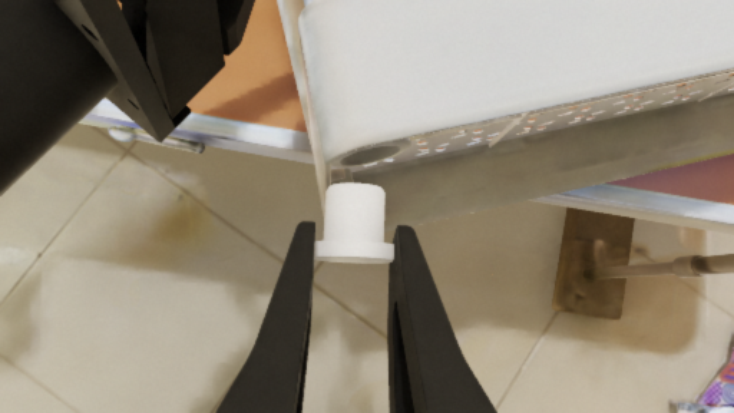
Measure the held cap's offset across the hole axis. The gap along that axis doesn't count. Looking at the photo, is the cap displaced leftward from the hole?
Yes

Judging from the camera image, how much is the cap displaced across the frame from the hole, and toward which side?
4.7 mm toward the left

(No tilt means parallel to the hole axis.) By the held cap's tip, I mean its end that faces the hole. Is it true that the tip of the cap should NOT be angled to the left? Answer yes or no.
no

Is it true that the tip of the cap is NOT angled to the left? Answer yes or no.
yes
